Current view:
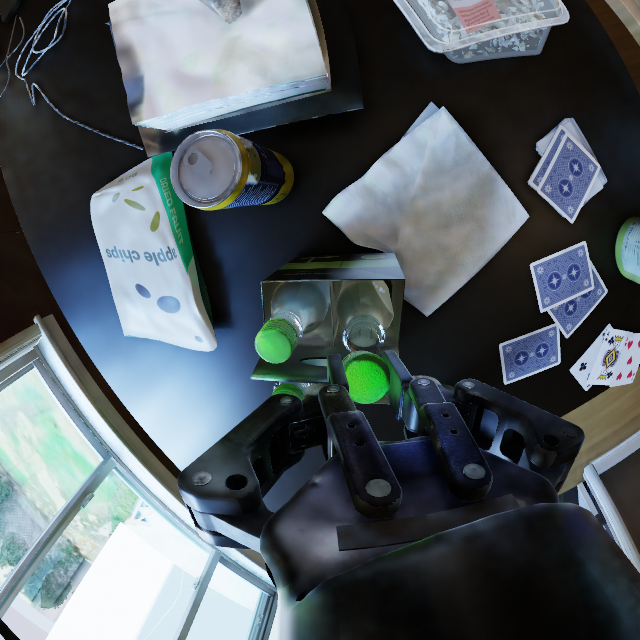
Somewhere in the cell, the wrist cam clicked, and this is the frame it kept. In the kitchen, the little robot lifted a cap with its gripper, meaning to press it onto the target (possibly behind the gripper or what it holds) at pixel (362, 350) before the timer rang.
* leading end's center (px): (360, 374)
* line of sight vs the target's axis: 27°
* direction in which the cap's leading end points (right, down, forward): [-0.05, 0.03, 1.00]
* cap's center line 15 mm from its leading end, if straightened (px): (359, 389)
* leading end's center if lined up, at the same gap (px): (361, 373)
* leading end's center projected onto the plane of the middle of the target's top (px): (362, 351)
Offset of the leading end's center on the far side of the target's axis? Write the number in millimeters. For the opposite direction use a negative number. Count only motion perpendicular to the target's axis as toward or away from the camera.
0.5
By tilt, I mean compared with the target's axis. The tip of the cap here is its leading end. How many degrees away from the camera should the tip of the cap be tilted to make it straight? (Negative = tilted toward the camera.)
-24°
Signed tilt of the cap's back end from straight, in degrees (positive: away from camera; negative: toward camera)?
-24°
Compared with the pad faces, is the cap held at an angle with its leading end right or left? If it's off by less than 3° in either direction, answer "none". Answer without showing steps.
none
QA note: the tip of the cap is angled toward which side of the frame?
Left
